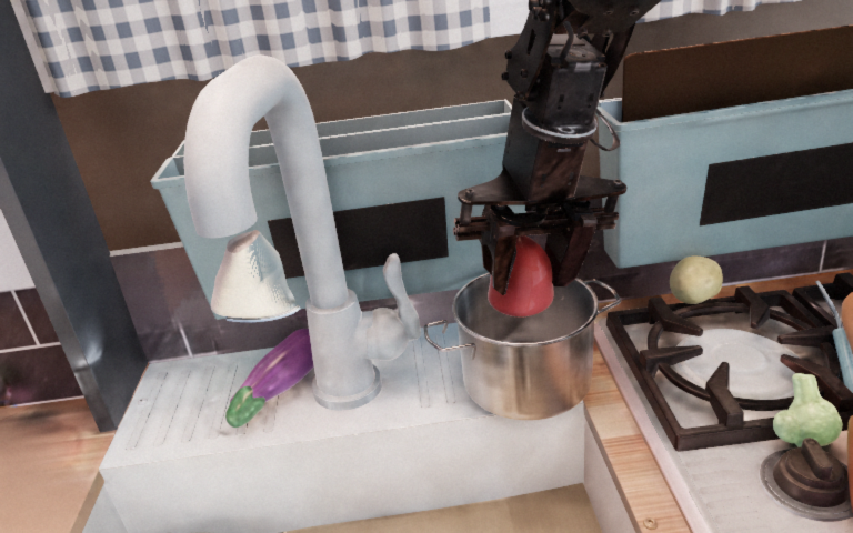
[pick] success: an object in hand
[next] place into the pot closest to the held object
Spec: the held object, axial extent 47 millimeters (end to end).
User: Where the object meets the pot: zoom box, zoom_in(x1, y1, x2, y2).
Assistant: zoom_in(400, 130, 690, 420)
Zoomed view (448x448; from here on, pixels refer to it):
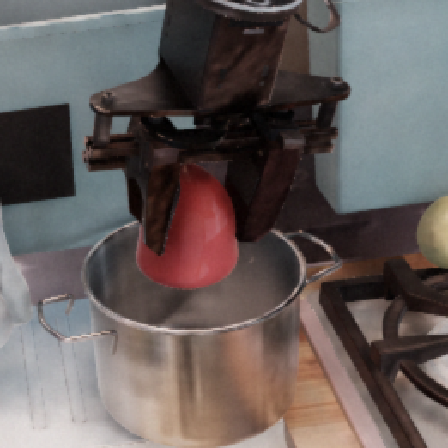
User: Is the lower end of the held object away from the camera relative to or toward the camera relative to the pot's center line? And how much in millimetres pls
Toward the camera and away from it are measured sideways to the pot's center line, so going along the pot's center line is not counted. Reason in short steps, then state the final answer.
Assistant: Leading end at (188, 266), pot at (192, 266)
Gap along the axis ≈ 2.5 mm
Pushed straight in, it lands at (189, 271)
Its miss has a component of 5.5 px toward the camera
Scale that way ≈ 1.29 px/mm
Offset = 5.5 / 1.29 = 4.3 mm
Final answer: Toward, 4.3 mm
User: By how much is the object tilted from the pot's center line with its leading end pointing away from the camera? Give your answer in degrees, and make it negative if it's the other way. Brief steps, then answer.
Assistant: If it were straight, the object would be seen about 57° from end-on
It's seen about 61° from end-on
Its tail end leans 61 - 57 = 4° away from the camera, so its leading end points toward the camera
Final answer: -4
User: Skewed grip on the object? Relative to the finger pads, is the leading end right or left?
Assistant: Right
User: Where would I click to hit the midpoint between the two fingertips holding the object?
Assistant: (193, 231)
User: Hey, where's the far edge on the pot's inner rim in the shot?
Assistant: (189, 213)
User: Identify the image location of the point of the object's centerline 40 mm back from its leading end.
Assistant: (187, 178)
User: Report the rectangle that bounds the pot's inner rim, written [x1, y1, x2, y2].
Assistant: [86, 213, 301, 328]
